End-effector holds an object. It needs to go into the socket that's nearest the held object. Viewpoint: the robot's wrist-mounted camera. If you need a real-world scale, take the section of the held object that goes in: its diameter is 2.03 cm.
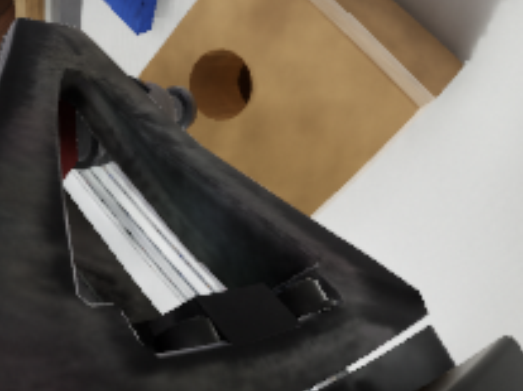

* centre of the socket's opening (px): (219, 84)
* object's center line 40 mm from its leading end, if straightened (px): (75, 118)
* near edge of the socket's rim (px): (252, 81)
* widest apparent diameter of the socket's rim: 72 px
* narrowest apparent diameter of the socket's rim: 62 px
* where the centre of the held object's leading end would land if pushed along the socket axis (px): (212, 104)

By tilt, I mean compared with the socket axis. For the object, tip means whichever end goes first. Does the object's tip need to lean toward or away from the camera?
It needs to lean away from the camera.

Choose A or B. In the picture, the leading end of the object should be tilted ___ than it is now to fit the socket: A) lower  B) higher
A

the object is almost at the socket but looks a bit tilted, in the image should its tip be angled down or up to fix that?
its tip should be angled down.

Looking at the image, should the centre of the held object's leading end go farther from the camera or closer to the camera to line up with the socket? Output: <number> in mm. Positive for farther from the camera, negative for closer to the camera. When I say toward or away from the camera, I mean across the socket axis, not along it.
-3.0
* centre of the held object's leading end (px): (180, 107)
